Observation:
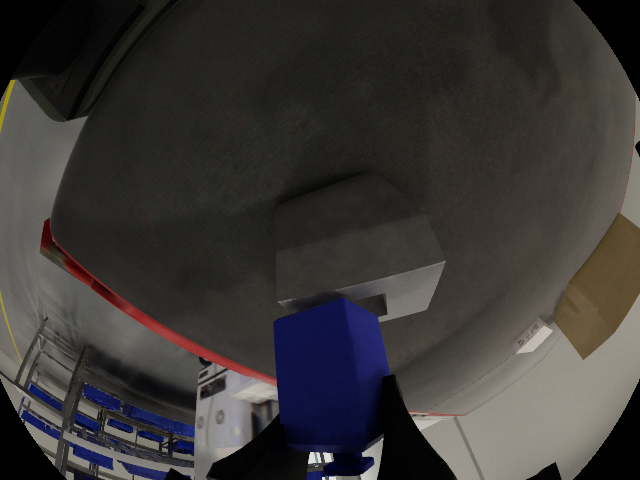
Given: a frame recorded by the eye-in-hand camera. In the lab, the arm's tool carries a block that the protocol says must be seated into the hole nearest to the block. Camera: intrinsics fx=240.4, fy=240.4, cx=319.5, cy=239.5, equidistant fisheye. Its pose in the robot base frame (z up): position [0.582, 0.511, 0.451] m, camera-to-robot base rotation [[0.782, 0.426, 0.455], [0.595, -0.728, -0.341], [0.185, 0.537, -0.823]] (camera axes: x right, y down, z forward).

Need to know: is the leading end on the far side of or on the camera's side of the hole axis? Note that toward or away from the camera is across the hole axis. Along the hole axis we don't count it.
camera's side

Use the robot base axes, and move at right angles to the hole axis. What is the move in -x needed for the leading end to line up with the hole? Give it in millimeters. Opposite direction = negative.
-23.1

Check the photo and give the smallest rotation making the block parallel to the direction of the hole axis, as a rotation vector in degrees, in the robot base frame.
[1, 0, 0]

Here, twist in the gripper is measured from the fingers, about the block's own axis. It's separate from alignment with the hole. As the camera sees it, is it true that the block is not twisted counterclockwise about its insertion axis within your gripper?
No

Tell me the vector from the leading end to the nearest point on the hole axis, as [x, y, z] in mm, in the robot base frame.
[23.1, -0.3, -4.1]

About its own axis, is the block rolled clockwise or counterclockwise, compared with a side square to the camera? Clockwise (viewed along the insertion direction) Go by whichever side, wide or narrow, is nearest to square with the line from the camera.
counterclockwise

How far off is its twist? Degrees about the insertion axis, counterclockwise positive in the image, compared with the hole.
+17.6

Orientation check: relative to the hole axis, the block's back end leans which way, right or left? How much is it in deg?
0.7° right

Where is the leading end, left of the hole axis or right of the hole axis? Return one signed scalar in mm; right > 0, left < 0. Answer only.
-15.2

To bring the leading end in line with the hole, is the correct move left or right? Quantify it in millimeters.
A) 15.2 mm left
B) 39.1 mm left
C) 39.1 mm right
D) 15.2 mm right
D

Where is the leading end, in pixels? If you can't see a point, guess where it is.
(327, 316)

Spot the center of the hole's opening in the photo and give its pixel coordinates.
(351, 313)

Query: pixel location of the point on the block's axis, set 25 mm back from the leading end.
(333, 358)

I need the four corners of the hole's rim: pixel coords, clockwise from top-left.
(306, 310), (385, 292), (387, 314), (326, 327)

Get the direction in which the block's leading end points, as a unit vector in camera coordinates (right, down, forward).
[-0.12, -0.79, 0.60]

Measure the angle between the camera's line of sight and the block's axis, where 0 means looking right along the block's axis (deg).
71.7

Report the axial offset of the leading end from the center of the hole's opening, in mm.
5.4

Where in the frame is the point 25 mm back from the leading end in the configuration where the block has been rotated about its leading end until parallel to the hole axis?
(333, 358)

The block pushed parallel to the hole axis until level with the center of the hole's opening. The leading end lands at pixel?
(326, 308)
